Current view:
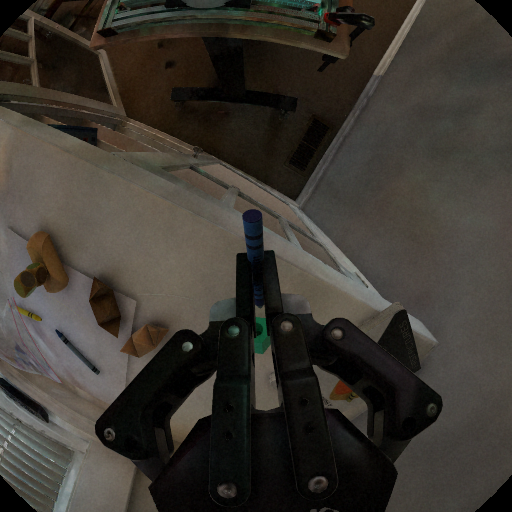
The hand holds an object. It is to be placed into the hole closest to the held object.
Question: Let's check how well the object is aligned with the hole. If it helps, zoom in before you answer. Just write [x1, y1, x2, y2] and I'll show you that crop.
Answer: [180, 260, 280, 360]
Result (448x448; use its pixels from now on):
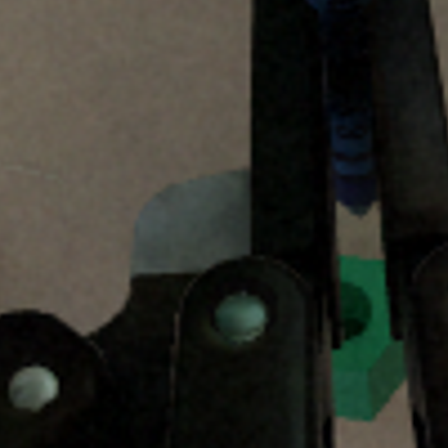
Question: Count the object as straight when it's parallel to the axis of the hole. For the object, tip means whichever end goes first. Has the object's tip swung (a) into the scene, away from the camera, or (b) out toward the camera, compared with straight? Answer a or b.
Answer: b
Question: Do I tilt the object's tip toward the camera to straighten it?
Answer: No.
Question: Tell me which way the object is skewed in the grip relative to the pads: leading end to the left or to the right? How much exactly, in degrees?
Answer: 0 deg
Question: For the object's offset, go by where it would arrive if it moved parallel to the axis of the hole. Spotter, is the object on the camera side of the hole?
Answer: No
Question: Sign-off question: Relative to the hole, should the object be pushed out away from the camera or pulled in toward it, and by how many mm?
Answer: In toward the camera, 8.4 mm
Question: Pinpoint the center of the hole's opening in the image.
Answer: (340, 310)
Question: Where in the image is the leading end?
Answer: (359, 210)
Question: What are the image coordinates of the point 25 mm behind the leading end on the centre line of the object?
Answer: (352, 135)
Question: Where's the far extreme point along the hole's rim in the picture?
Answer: (337, 281)
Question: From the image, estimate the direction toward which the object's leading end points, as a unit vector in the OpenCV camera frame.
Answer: [0.05, 0.60, 0.80]
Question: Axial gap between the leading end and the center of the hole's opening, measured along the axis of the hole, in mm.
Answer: Can't tell exactly from this far: roughly 8 to 27 mm. A closer look would help.
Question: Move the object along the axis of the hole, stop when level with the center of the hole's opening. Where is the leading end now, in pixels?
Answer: (363, 263)
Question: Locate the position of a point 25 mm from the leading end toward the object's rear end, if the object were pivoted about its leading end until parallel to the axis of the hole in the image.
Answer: (354, 139)
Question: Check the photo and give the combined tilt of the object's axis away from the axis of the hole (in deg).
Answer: 2 deg
